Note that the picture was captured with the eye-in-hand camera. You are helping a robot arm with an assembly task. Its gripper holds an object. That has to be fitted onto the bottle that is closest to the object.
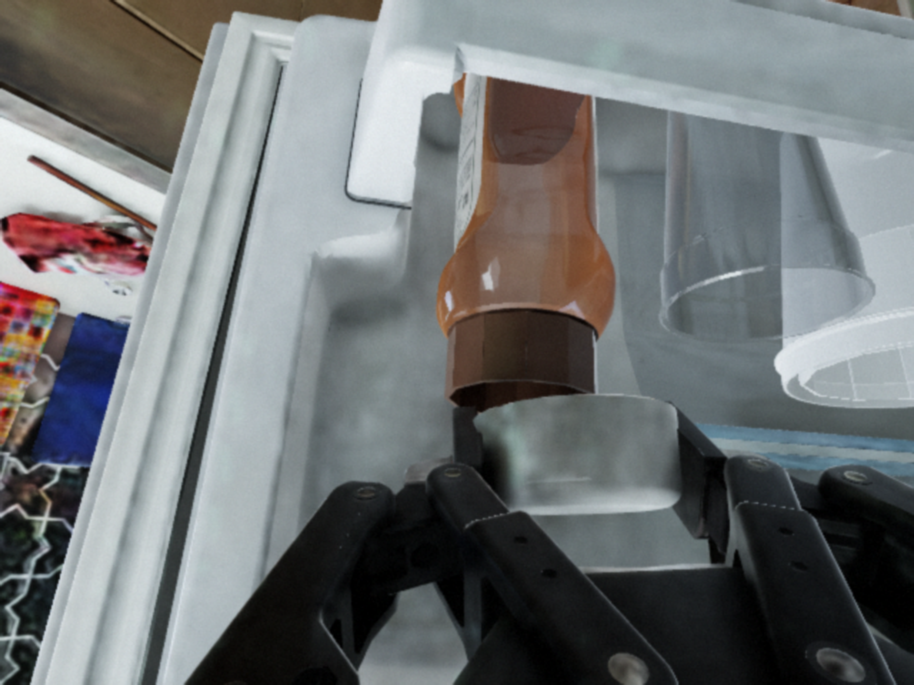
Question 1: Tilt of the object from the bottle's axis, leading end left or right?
Left
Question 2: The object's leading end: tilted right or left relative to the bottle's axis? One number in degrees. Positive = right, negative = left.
-4
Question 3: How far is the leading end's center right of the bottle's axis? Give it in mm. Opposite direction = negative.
14.7
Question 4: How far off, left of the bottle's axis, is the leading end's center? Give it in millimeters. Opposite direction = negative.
-14.7
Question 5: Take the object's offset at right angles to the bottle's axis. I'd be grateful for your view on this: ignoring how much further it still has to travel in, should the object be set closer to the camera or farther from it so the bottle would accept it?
farther
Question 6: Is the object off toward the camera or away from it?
toward
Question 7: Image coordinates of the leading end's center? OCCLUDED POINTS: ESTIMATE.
(571, 418)
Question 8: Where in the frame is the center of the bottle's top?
(520, 401)
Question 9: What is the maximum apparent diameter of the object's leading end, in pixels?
203 px
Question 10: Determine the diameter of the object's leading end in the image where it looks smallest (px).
42 px
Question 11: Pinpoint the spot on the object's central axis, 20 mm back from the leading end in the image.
(577, 493)
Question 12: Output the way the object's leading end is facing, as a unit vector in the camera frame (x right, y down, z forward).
[-0.01, -0.94, 0.34]
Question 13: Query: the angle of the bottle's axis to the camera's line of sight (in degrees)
76°
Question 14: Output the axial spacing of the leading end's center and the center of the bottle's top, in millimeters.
8.9 mm
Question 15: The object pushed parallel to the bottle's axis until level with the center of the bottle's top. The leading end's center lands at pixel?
(570, 387)
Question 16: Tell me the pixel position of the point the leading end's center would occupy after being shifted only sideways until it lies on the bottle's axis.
(519, 429)
